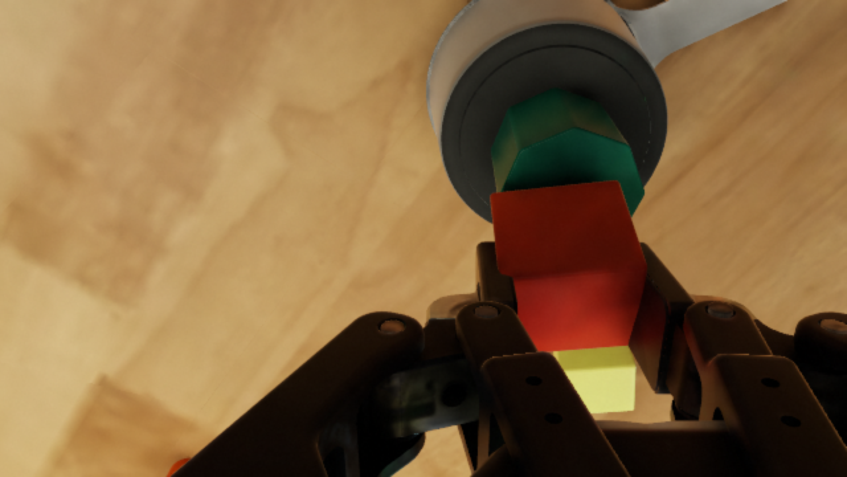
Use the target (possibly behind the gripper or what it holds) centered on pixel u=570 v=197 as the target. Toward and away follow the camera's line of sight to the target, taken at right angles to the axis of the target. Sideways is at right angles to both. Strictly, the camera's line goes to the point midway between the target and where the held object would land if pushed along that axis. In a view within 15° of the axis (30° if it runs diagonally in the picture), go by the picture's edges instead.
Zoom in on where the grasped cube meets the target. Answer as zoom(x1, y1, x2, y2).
zoom(420, 70, 700, 350)
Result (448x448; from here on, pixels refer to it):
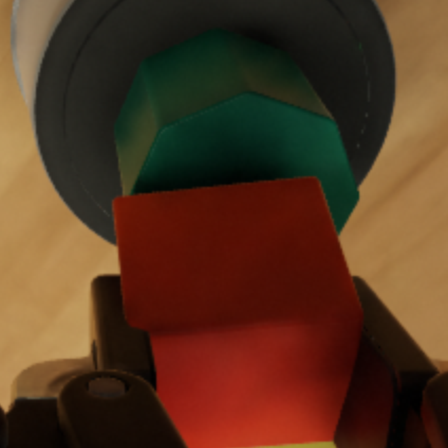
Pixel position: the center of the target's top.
[241, 203]
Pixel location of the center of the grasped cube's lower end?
[214, 249]
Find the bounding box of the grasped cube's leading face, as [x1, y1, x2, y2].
[111, 171, 318, 318]
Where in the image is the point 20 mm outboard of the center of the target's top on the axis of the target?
[263, 258]
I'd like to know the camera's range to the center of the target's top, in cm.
18.1 cm
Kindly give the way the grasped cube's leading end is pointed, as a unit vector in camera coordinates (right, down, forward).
[0.02, -0.66, 0.75]
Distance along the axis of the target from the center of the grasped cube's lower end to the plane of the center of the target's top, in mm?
4.0 mm
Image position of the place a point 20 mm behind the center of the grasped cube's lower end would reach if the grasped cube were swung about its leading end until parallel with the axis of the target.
[233, 310]
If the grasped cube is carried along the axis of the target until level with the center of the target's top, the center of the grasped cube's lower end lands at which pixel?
[211, 238]
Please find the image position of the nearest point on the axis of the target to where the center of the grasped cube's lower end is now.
[245, 213]
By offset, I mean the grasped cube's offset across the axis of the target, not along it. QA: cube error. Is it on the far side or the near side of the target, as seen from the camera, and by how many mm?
Far side, 4.7 mm
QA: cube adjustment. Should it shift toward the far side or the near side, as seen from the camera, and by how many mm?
Near side, 4.7 mm
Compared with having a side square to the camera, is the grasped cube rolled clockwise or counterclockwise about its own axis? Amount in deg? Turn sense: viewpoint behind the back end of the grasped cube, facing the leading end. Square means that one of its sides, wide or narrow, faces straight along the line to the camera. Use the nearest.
Clockwise, 8°
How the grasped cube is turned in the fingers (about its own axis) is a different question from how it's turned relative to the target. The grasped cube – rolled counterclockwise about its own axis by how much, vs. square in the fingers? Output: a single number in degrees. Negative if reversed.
7
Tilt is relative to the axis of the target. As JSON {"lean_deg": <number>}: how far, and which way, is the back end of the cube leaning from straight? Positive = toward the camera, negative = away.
{"lean_deg": -12}
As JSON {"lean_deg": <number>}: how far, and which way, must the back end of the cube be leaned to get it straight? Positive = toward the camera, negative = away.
{"lean_deg": 12}
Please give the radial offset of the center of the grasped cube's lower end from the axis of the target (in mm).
8.2 mm
